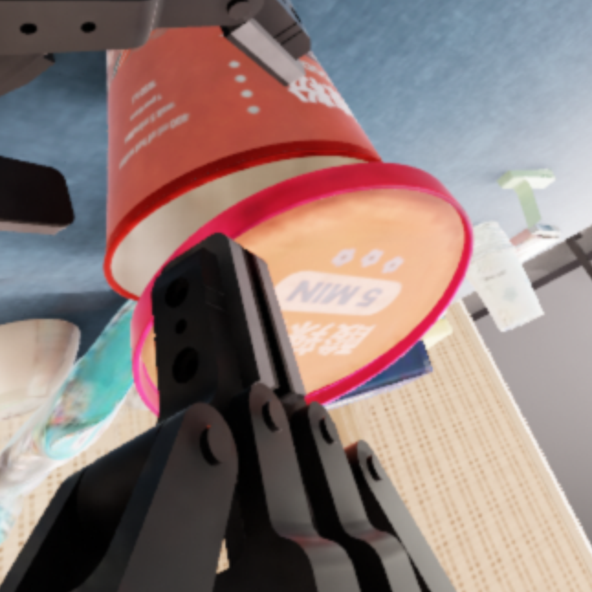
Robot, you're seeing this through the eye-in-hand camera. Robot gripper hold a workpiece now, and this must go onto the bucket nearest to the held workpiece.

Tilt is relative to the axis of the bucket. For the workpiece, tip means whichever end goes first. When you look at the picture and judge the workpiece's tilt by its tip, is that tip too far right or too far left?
The tip is too far left.
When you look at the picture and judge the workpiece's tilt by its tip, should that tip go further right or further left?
The tip should go further right.
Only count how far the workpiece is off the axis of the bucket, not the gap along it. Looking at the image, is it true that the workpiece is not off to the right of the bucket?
No
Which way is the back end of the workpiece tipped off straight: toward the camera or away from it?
The back end is tipped toward the camera.
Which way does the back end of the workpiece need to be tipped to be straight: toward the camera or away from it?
The back end needs to be tipped away from the camera.
